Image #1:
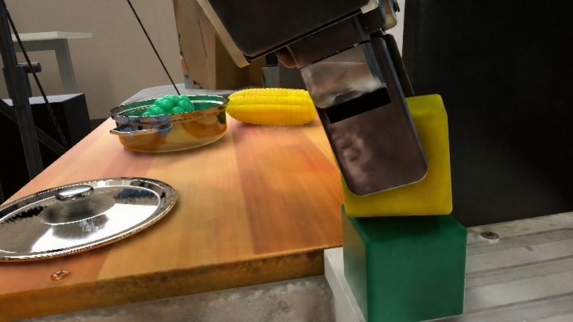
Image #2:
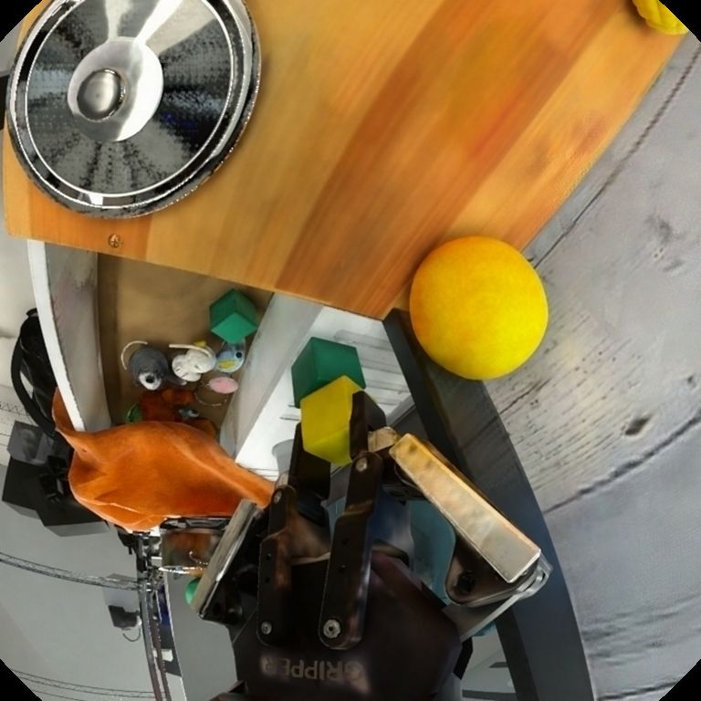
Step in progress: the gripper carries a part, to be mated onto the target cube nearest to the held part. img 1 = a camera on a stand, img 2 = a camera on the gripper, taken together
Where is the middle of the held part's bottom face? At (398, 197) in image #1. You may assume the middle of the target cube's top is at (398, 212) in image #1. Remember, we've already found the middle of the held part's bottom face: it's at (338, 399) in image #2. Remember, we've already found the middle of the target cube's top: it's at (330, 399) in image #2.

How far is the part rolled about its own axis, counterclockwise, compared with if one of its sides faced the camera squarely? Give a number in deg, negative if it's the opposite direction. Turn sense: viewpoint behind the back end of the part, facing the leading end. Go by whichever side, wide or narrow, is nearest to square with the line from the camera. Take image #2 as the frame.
32
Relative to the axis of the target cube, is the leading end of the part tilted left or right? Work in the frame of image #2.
right
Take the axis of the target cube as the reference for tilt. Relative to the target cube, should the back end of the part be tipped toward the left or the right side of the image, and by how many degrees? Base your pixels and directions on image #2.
Toward the right side, 4 degrees
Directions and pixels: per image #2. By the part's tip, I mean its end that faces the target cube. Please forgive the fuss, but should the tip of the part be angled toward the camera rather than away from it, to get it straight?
Yes
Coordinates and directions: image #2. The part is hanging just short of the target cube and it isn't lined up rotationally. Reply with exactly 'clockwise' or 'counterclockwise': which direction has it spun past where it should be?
clockwise
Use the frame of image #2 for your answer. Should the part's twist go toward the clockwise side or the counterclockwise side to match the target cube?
counterclockwise
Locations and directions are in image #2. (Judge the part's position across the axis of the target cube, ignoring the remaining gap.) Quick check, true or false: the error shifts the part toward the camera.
True
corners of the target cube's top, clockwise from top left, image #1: (340, 200), (423, 190), (470, 228), (367, 241)
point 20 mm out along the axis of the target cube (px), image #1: (400, 150)
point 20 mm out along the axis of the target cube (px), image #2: (337, 432)
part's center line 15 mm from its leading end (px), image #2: (342, 424)
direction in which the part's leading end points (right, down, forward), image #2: [-0.14, -0.71, 0.69]
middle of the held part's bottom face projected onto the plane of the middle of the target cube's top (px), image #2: (337, 394)
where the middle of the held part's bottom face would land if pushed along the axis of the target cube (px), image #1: (398, 206)
